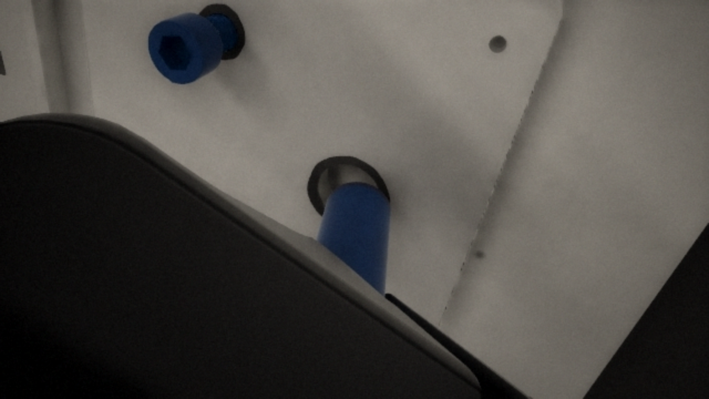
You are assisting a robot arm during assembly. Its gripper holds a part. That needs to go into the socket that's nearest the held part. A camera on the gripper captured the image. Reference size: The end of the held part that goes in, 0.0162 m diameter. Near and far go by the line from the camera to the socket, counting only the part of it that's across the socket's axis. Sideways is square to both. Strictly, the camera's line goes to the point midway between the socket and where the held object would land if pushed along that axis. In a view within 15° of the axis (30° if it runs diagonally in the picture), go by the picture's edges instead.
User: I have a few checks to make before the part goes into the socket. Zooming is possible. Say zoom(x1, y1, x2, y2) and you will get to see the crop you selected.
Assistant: zoom(300, 130, 470, 300)
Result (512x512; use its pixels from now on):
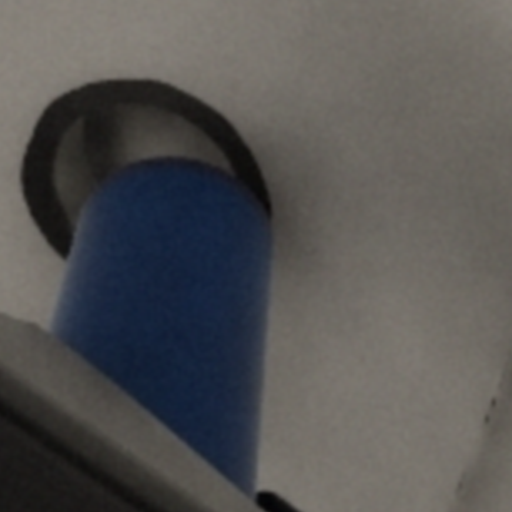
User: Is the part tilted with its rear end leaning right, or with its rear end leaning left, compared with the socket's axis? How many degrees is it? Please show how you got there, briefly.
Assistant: Leading end at [175, 239]
20 mm back along its center line: [149, 386]
If it were straight, that would be at [92, 380]
The difference has a component of 50.9 px right
At about 13.96 px/mm, that's 50.9 / 13.96 = 3.6 mm
Its rear end leans asin(3.6 / 20) = 10° that way, so its leading end points left
Answer: 10 degrees right
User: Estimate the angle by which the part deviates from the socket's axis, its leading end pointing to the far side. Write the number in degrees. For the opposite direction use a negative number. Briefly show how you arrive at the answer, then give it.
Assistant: Leading end at [175, 239]
20 mm back along its center line: [149, 386]
If it were straight, that would be at [92, 380]
The difference has a component of 20.4 px to the near side
At about 10.46 px/mm, that's 20.4 / 10.46 = 2.0 mm
Its rear end leans asin(2.0 / 20) = 6° that way, so its leading end points to the far side
Answer: 6
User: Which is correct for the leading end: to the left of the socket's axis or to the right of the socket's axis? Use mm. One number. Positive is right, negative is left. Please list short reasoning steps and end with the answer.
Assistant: Leading end at [175, 239], socket at [144, 194]
Gap along the axis ≈ 4.2 mm
Pushed straight in, it lands at [190, 213]
Its miss has a component of 49.4 px right
Scale that way ≈ 11.8 px/mm
Offset = 49.4 / 11.8 = 4.2 mm
Answer: 4.2
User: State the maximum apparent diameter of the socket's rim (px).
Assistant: 202
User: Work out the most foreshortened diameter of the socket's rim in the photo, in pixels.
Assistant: 163
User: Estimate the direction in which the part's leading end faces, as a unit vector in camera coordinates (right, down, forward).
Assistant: [0.10, -0.51, 0.85]
